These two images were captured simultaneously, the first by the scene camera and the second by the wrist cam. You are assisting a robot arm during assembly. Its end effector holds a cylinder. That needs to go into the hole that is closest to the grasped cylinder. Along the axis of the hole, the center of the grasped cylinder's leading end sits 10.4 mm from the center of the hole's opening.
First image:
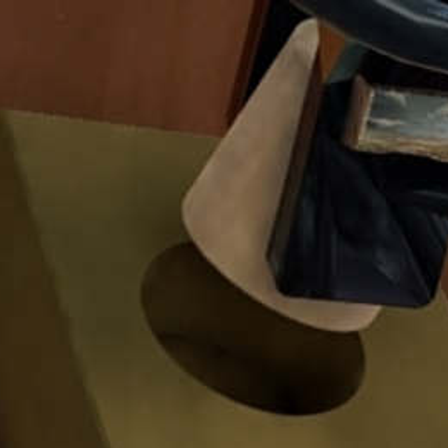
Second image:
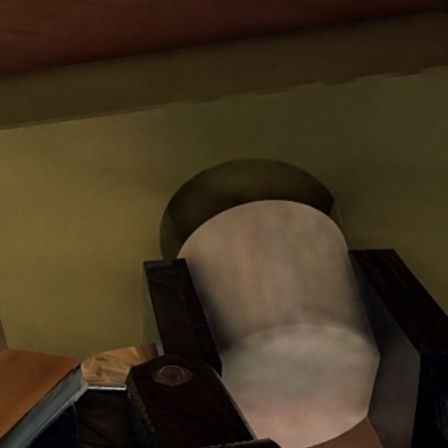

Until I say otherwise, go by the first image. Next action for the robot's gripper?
Tilt the cylinder's back end 5 degrees to the left and 13 degrees nearer to the camera, pivoting on its leading end. Move the cylinder 1 mm to the right and 1 mm nearer to the camera. Then guide it straight in.
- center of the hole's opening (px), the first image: [253, 326]
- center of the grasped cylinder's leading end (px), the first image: [277, 260]
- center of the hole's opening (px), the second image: [249, 238]
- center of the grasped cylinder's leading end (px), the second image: [258, 265]
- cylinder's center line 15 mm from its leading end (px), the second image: [274, 327]
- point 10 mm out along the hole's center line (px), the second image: [249, 267]
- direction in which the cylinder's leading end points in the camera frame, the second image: [0.01, -0.71, 0.71]
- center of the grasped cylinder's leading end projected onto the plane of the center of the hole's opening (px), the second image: [258, 235]
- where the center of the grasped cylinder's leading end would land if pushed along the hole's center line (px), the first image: [247, 317]
